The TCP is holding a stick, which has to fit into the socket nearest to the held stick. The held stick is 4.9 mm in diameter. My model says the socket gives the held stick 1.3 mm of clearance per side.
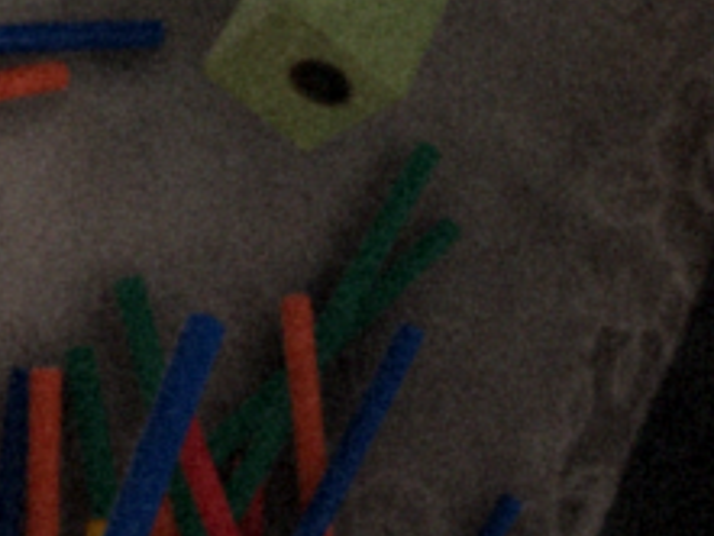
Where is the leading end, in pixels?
(207, 320)
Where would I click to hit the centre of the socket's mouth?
(320, 83)
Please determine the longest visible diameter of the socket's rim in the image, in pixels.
60
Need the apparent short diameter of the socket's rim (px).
37
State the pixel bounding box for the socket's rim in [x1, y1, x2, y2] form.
[292, 61, 349, 104]
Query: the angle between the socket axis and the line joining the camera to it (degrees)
52
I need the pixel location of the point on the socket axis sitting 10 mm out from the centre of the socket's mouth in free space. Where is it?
(291, 142)
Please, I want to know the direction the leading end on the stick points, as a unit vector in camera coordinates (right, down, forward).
[0.32, -0.89, 0.31]
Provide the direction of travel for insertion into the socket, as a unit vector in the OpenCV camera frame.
[0.39, -0.85, 0.36]
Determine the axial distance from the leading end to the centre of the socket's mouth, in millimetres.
31.5
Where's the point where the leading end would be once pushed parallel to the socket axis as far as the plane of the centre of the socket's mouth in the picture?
(303, 124)
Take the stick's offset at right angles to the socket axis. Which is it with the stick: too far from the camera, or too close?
Too far from the camera, 9.5 mm.
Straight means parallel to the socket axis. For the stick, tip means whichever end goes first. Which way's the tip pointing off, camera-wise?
Toward the camera.
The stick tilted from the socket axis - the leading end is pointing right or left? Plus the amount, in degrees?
5° left
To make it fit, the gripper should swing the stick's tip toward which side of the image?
Right
